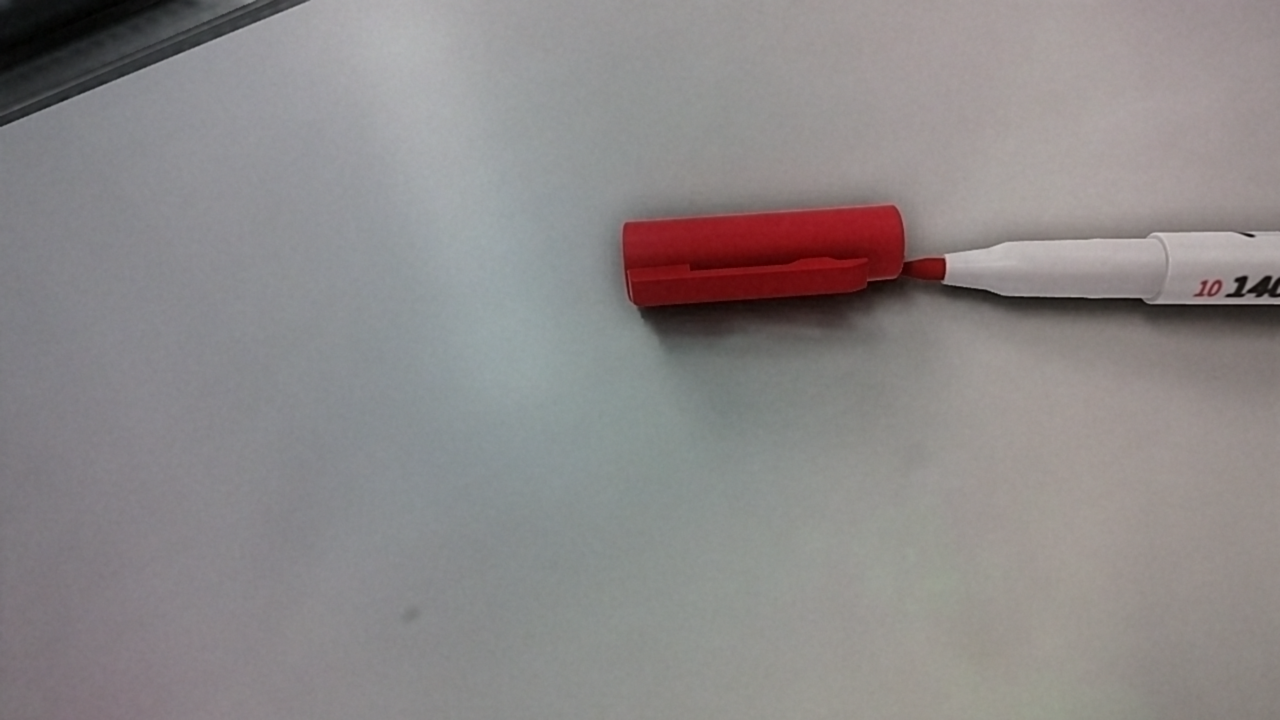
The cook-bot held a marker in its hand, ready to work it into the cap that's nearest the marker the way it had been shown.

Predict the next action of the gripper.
Swing the marker's back end 4 degrees toward the top of the picture and 6 degrees away from the viewer, pivoting on its leading end. Move the marker 4.2 mm toward the top of the picture and 2.2 mm toward the viewer. Then push it straight in.
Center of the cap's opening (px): (894, 241)
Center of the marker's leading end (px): (897, 269)
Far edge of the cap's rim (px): (885, 242)
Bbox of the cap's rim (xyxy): [885, 209, 903, 273]
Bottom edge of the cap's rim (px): (895, 273)
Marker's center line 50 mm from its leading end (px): (1265, 267)
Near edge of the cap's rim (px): (903, 239)
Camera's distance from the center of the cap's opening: 12.0 cm
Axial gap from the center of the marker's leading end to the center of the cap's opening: 0.9 mm
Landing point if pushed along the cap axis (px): (891, 269)
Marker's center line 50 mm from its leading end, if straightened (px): (1240, 241)
